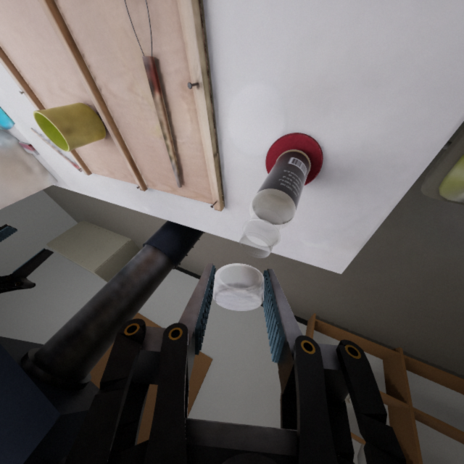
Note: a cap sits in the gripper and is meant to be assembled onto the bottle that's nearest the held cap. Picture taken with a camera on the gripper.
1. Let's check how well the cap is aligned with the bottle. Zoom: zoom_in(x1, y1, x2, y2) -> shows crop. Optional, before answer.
zoom_in(210, 210, 310, 310)
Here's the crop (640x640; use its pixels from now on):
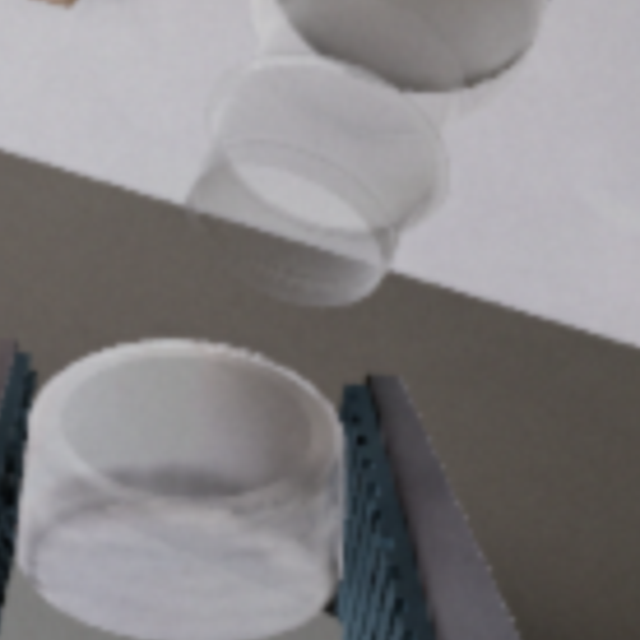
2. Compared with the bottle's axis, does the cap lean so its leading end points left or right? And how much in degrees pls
18.8° left
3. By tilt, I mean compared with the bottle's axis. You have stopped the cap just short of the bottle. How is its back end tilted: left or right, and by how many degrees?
Right, 18.8°
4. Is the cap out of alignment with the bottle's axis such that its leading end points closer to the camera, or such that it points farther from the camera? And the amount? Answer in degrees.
10.9° farther
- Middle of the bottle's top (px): (287,224)
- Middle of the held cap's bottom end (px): (185,432)
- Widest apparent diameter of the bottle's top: 216 px
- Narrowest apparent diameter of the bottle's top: 126 px
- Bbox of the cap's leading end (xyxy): [31, 335, 343, 512]
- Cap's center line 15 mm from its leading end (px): (179,537)
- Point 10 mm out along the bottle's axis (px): (264,273)
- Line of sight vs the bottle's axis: 53.6°
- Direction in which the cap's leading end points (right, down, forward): [0.09, -0.66, 0.75]
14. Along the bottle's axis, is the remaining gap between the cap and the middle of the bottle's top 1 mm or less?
No
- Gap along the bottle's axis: 37.8 mm
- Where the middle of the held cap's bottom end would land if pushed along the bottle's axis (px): (282,229)
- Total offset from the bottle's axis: 1.8 mm
